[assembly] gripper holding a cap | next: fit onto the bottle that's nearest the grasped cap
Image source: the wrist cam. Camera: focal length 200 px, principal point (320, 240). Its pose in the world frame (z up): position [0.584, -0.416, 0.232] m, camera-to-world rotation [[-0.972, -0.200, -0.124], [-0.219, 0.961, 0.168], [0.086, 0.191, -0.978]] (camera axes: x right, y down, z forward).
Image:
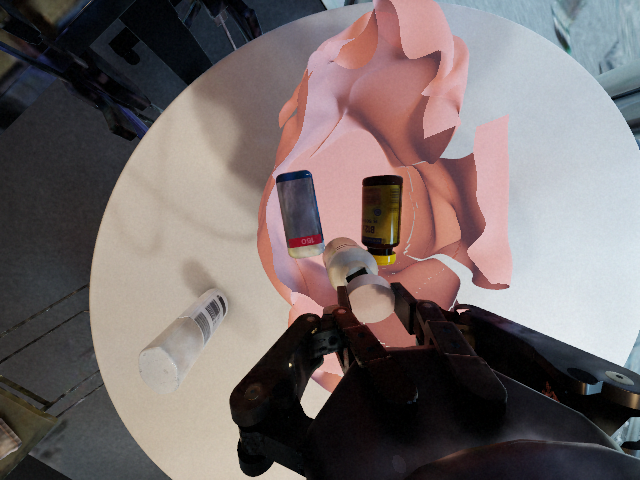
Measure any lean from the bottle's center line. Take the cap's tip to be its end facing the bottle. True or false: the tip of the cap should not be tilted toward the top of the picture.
True
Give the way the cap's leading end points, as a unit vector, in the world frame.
[-0.06, -0.23, -0.97]
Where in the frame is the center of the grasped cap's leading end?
(367, 293)
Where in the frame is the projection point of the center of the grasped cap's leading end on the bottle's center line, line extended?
(368, 293)
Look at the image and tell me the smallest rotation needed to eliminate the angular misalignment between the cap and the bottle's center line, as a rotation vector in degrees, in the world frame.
[13, -4, 0]
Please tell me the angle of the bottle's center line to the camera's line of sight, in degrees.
27.7
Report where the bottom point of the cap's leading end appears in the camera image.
(365, 311)
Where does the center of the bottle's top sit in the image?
(359, 281)
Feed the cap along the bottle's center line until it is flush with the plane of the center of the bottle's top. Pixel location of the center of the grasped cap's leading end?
(358, 281)
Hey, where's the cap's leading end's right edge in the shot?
(390, 294)
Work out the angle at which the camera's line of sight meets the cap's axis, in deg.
39.6
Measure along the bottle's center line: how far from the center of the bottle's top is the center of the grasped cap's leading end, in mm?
26.4 mm
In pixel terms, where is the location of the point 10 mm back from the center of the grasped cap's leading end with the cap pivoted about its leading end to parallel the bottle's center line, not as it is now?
(371, 299)
